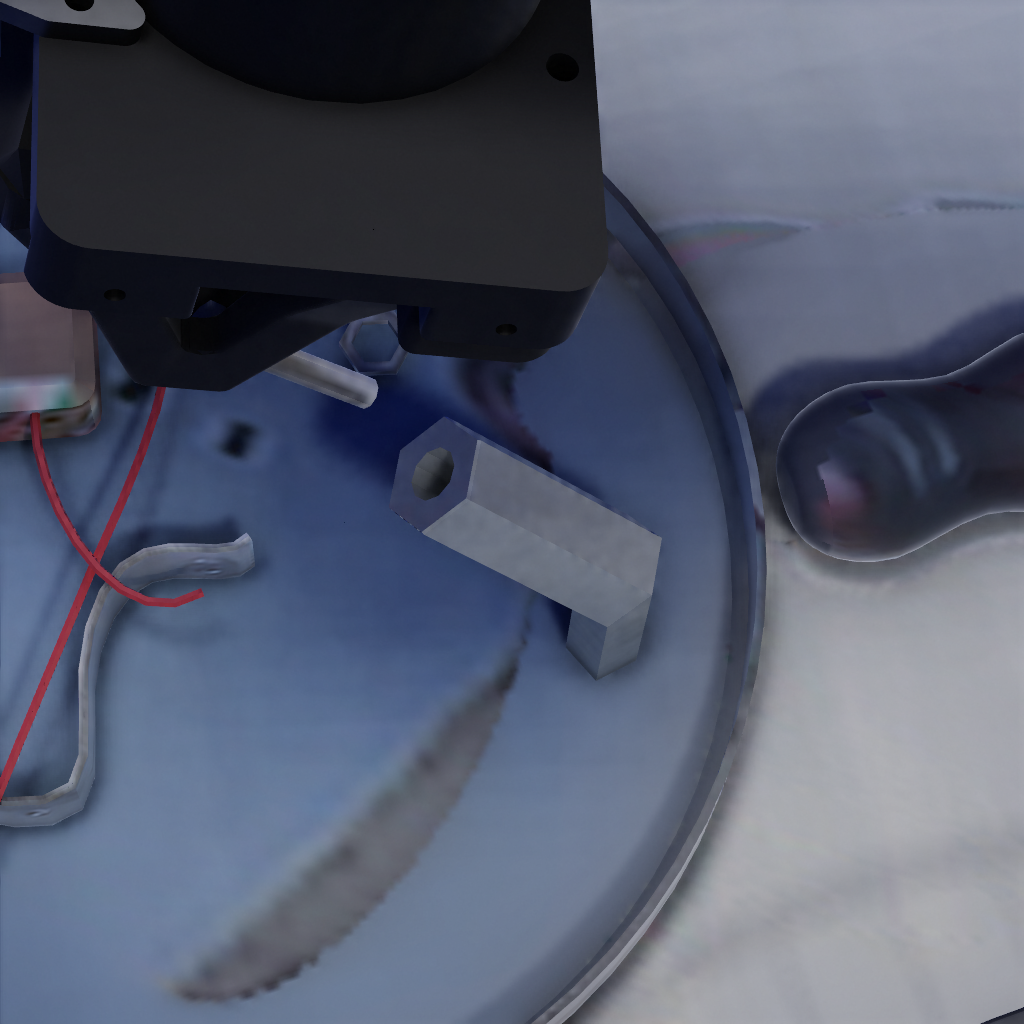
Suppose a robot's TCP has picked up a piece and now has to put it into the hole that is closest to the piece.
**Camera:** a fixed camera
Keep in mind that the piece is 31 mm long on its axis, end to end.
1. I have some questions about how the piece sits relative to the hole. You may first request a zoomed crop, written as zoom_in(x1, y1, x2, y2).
zoom_in(260, 260, 510, 510)
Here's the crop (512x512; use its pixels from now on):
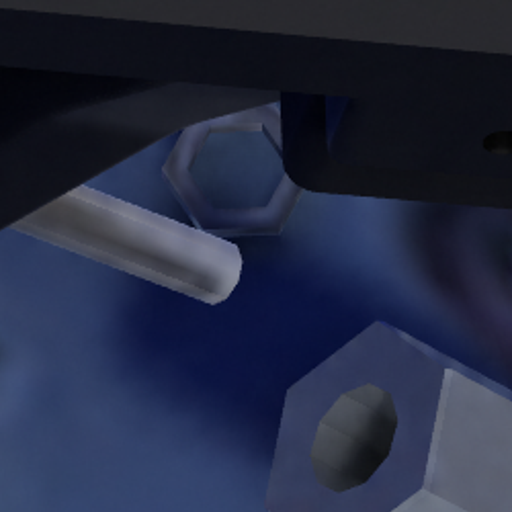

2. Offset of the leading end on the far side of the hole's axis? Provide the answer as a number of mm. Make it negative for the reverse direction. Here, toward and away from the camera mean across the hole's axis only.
6.9

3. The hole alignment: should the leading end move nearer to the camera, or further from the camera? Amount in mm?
6.9 mm nearer

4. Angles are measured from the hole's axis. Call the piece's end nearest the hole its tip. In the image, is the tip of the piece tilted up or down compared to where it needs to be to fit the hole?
up

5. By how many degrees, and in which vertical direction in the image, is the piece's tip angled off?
6° up

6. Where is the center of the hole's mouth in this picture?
[353, 438]

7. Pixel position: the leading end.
[219, 272]

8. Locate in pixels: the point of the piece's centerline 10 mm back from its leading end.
[115, 232]

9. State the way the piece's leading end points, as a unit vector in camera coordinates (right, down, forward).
[0.71, 0.26, 0.65]

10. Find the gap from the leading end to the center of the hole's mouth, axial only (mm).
12.6

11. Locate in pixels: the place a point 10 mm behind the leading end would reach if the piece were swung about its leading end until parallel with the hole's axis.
[122, 220]

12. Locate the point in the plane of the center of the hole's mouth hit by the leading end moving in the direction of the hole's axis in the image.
[337, 336]

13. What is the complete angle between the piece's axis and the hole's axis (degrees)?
6
